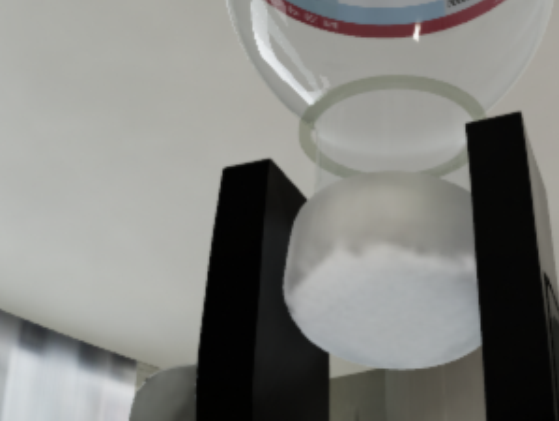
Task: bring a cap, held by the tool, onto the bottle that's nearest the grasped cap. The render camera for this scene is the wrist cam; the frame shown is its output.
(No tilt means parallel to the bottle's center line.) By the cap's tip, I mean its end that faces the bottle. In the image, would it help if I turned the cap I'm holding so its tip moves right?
No
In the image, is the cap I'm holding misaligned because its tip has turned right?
Yes
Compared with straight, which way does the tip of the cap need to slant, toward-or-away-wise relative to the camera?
Toward the camera
